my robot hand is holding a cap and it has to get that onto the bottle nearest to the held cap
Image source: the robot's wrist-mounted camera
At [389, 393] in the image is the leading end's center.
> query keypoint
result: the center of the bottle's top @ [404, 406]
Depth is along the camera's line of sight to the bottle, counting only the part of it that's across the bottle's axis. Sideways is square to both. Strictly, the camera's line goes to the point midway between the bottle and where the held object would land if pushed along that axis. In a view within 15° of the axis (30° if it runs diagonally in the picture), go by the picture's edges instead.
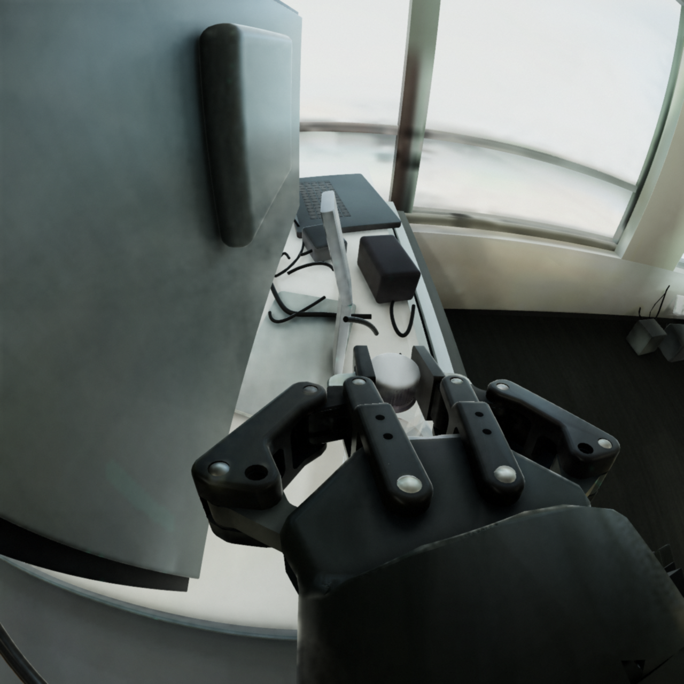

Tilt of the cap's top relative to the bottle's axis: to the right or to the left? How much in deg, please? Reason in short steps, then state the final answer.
Leading end at [389, 393]
10 mm back along its center line: [392, 378]
If it were straight, that would be at [392, 381]
The difference has a component of 1.2 px to the left
At about 2.08 px/mm, that's 1.2 / 2.08 = 0.6 mm
Its top leans asin(0.6 / 10) = 3° that way, so its leading end points to the right
Answer: left, 3°
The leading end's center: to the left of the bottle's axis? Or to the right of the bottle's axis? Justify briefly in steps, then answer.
Leading end at [389, 393], bottle at [404, 406]
Gap along the axis ≈ 18.5 mm
Pushed straight on, it lands at [384, 412]
Its miss has a component of 17.0 px to the left
Scale that way ≈ 1.81 px/mm
Offset = 17.0 / 1.81 = 9.4 mm
Answer: left
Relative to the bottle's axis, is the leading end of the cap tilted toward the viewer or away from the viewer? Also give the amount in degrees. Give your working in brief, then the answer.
If it were straight, the cap would be seen about 36° from end-on
It's seen about 46° from end-on
Its top leans 46 - 36 = 10° away from the viewer, so its leading end points toward the viewer
Answer: toward, 10°
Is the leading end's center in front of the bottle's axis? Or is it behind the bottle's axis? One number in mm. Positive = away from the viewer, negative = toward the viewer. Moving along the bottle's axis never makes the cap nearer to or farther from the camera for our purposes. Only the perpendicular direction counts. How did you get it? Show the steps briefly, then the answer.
Leading end at [389, 393], bottle at [404, 406]
Gap along the axis ≈ 18.5 mm
Pushed straight on, it lands at [384, 412]
Its miss has a component of 11.6 px toward the viewer
Scale that way ≈ 1.52 px/mm
Offset = 11.6 / 1.52 = 7.6 mm
Answer: -7.6
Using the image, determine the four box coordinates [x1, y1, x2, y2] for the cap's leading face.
[362, 374, 416, 414]
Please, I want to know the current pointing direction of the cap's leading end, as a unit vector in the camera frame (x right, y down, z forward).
[-0.04, 0.80, 0.60]
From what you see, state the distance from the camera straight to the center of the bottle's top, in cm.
18.9 cm
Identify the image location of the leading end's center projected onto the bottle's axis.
[410, 387]
